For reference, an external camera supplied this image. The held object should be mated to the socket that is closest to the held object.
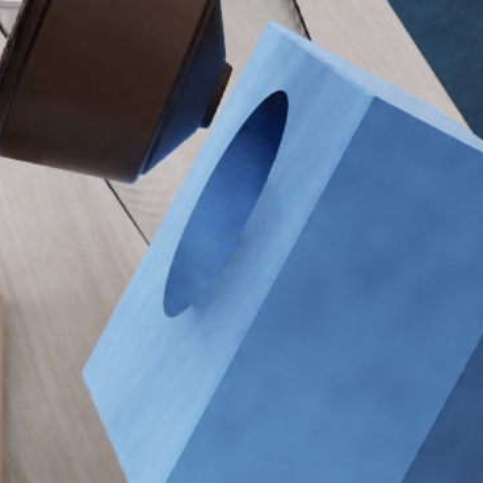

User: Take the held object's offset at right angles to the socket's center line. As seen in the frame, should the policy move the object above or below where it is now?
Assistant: Below
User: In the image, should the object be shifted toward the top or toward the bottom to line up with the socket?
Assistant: Toward the bottom
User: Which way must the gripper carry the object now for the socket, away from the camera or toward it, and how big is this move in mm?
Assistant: Away from the camera, 26 mm.
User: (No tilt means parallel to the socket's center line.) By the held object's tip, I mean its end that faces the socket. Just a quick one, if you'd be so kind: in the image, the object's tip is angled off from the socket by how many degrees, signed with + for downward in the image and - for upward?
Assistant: -5°
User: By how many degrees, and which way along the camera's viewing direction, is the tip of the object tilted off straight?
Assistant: 10° toward the camera
